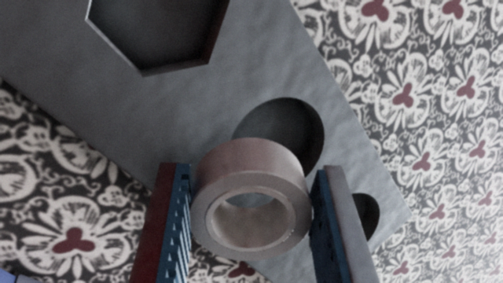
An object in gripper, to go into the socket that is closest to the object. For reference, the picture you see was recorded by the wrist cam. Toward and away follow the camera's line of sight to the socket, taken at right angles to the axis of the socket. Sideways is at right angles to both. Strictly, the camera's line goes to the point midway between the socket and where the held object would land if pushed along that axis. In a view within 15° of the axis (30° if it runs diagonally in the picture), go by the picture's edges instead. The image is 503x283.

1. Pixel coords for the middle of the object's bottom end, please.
(249, 183)

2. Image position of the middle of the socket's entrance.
(278, 148)

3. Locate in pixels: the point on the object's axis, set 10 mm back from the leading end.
(250, 202)

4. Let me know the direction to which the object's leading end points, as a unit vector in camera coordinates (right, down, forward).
[-0.04, -0.54, 0.84]

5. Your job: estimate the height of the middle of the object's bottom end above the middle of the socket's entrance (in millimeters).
14

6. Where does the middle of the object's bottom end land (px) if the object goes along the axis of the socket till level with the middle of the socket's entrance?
(236, 165)

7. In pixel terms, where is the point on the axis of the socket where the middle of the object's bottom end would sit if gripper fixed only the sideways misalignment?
(294, 163)

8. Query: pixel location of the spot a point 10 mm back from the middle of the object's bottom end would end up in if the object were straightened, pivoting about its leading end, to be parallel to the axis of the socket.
(259, 198)

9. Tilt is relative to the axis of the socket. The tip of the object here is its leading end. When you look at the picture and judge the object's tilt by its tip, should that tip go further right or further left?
The tip should go further left.

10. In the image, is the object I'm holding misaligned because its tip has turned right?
Yes
